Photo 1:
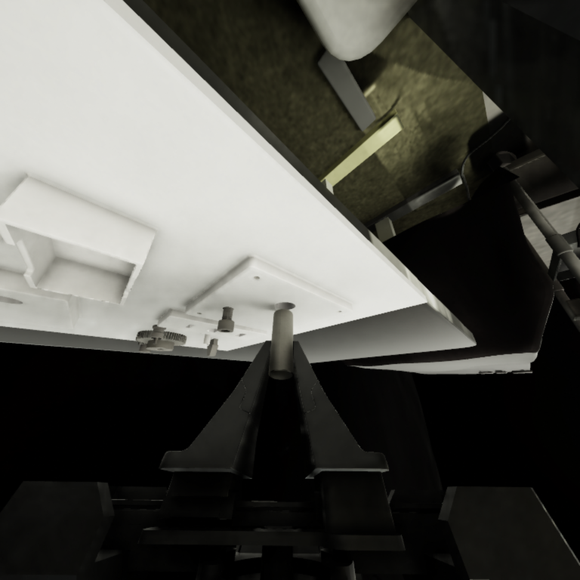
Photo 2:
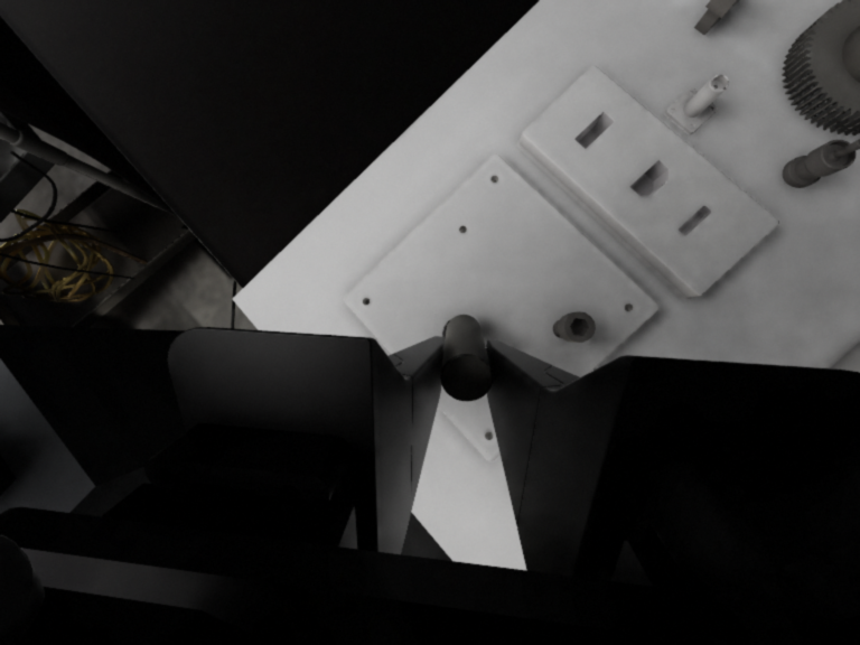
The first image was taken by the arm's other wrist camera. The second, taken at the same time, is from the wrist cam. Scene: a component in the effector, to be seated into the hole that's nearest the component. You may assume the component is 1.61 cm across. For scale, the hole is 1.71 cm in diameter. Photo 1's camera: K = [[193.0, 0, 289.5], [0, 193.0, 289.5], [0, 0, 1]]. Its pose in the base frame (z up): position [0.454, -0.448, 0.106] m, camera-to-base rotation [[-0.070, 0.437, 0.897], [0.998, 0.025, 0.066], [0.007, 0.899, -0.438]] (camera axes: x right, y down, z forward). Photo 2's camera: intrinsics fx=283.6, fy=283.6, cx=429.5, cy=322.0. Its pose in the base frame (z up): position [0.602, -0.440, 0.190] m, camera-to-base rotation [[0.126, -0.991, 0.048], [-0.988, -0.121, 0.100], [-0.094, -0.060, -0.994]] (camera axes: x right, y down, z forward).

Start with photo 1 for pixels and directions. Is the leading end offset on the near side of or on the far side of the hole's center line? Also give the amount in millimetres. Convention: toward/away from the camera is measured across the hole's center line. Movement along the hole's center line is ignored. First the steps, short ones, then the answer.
Leading end at [283, 314], hole at [285, 306]
Gap along the axis ≈ 6.9 mm
Pushed straight in, it lands at [283, 306]
Its miss has a component of 0.7 px to the far side
Scale that way ≈ 0.43 px/mm
Offset = 0.7 / 0.43 = 1.6 mm
Final answer: Far side, 1.6 mm
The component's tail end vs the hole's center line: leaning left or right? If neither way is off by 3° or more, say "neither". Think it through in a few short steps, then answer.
Leading end at [283, 314]
30 mm back along its center line: [282, 347]
If it were straight, that would be at [283, 352]
The difference has a component of 1.0 px left
At about 1.35 px/mm, that's 1.0 / 1.35 = 0.7 mm
Its tail end leans asin(0.7 / 30) = 1° that way, so its leading end points right
Final answer: neither
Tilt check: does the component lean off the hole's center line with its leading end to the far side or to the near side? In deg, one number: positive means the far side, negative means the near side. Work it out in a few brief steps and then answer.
If it were straight, the component would be seen about 71° from end-on
It's seen about 52° from end-on
Its tail end leans 71 - 52 = 19° to the near side, so its leading end points to the far side
Final answer: 19
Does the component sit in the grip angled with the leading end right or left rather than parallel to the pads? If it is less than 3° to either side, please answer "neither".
neither
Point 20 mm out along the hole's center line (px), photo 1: [284, 329]
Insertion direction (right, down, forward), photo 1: [-0.01, -0.90, 0.44]
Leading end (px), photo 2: [463, 330]
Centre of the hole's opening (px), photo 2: [460, 334]
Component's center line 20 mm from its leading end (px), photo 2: [464, 345]
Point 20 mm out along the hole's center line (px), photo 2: [460, 333]
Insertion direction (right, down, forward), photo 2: [0.09, 0.06, 0.99]
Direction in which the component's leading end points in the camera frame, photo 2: [0.09, -0.27, 0.96]
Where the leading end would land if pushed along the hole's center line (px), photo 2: [463, 331]
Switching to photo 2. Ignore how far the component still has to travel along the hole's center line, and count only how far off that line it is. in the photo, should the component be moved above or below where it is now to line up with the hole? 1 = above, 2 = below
2
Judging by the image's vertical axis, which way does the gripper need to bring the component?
Down
